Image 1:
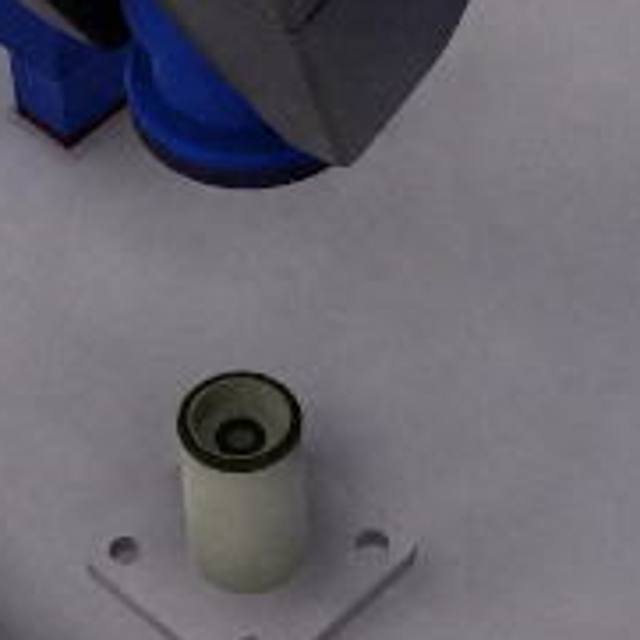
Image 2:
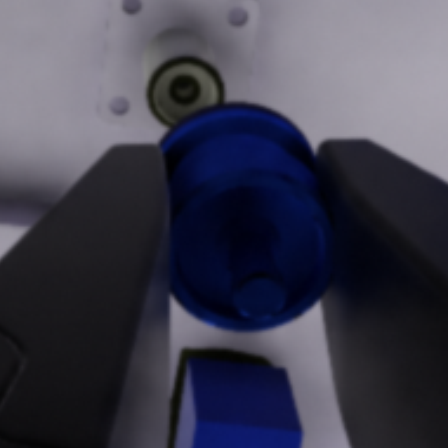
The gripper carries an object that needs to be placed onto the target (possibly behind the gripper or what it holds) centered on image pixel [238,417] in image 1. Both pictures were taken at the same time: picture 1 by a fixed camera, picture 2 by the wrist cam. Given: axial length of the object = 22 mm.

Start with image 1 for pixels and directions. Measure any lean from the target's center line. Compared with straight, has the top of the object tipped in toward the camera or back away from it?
It has tipped 2 degrees in toward the camera.
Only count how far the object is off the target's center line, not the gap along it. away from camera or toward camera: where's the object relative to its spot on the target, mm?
toward camera, 0.6 mm
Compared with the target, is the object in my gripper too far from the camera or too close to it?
It's too close to the camera.
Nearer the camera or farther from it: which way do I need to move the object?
Farther from it.
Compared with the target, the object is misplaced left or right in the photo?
Right
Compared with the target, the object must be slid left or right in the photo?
Left
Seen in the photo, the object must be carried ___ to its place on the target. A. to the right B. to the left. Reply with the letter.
B
